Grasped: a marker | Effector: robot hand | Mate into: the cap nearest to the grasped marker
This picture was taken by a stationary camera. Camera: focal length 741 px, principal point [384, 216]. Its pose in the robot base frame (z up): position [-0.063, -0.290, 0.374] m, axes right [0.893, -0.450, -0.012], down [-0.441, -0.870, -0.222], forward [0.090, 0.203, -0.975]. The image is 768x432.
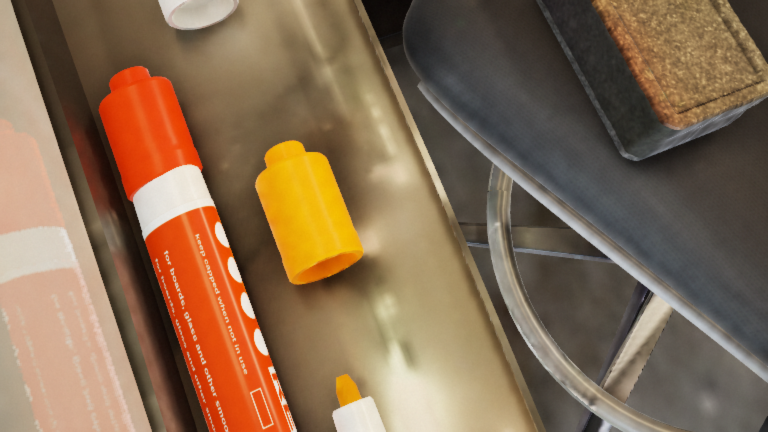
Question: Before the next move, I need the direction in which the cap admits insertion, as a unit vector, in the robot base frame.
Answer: [0.07, 1.00, -0.06]

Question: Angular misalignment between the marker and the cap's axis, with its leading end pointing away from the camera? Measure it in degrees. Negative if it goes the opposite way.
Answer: 0

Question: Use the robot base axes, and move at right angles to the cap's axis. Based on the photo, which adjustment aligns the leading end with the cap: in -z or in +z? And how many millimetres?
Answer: +z, 2.1 mm

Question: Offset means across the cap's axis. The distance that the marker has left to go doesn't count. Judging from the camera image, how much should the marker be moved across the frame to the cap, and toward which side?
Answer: 6.1 mm toward the right

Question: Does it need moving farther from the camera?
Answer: No.

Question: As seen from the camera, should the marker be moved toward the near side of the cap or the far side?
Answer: near

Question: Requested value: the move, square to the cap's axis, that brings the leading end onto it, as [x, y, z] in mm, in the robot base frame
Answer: [6.2, -0.3, 2.1]

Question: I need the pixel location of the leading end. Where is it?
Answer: [341, 376]

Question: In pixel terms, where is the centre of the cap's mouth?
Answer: [327, 267]

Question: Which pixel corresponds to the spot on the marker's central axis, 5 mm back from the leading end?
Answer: [349, 397]

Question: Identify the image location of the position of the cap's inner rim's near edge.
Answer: [325, 260]

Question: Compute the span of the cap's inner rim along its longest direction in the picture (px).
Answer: 62 px

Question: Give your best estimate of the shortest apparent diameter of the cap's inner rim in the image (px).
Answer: 15 px

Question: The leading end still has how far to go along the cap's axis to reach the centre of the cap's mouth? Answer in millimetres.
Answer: 23.1 mm

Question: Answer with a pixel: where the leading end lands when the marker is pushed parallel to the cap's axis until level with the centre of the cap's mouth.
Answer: [303, 280]

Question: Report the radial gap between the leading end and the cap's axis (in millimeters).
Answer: 6.5 mm
